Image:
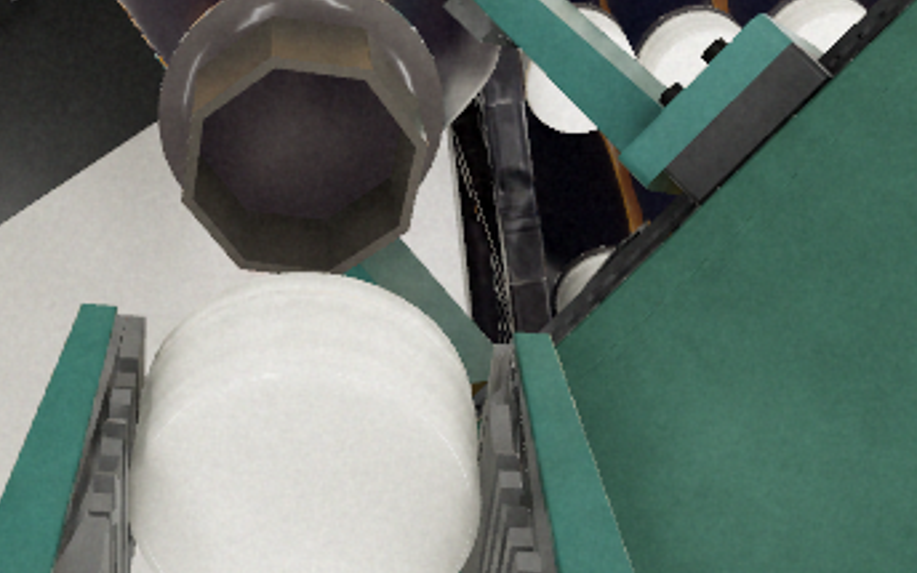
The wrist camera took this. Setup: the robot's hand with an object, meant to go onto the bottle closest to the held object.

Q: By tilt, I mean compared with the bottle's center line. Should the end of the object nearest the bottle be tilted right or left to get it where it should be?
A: left

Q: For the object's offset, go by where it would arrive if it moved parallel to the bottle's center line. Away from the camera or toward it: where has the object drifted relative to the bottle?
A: Away from it

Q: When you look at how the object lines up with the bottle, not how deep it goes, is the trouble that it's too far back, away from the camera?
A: Yes

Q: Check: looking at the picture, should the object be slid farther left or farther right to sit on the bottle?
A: Farther right

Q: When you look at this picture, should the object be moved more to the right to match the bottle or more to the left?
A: right

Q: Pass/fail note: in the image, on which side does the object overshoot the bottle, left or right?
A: Left
